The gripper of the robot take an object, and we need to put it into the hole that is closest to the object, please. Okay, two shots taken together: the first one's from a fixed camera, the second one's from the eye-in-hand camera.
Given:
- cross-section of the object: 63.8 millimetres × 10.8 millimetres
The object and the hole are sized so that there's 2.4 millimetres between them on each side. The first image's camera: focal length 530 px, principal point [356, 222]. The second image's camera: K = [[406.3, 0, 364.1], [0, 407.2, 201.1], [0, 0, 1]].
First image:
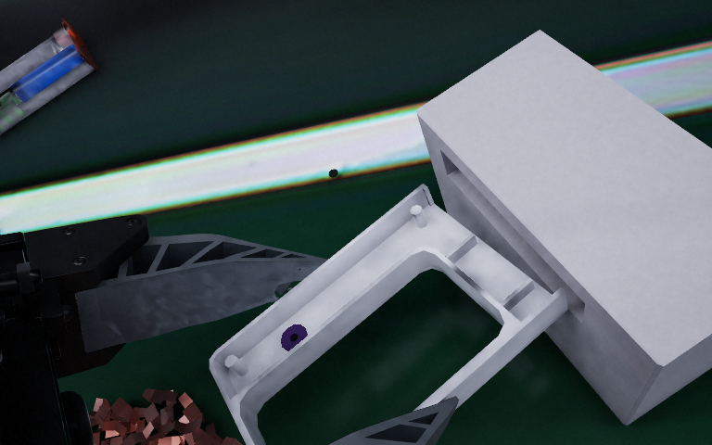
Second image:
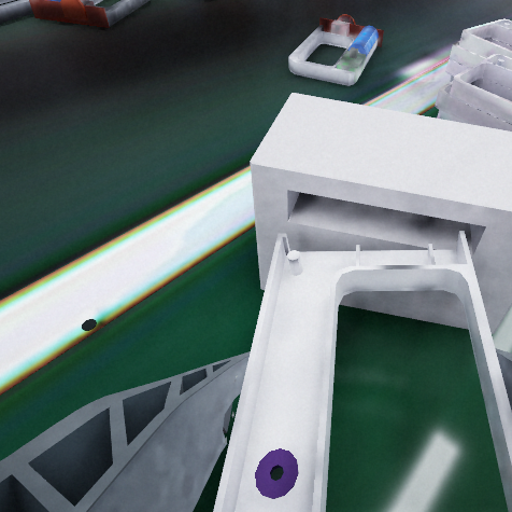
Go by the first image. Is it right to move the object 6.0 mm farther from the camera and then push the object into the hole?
No. That move goes the wrong way. Tilt the object's back end 6° up in the image and 5° farther from the camera, pivoting on its leading end. Roll it 8° clockwise, as seen from its back end. Move the object 6.0 mm closer to the camera. Then guide it straight in.
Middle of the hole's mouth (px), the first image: [505, 229]
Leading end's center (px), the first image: [487, 239]
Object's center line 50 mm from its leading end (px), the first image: [368, 340]
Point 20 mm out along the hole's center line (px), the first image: [451, 264]
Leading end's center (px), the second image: [370, 243]
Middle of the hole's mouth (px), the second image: [382, 224]
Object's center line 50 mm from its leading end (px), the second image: [372, 383]
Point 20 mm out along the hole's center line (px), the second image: [376, 268]
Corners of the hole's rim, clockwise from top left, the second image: [287, 189], [486, 226], [472, 256], [287, 221]
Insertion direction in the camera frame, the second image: [0.14, -0.65, 0.75]
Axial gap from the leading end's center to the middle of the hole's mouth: 5.0 mm
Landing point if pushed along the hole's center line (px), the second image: [372, 232]
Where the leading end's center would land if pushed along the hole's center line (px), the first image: [500, 231]
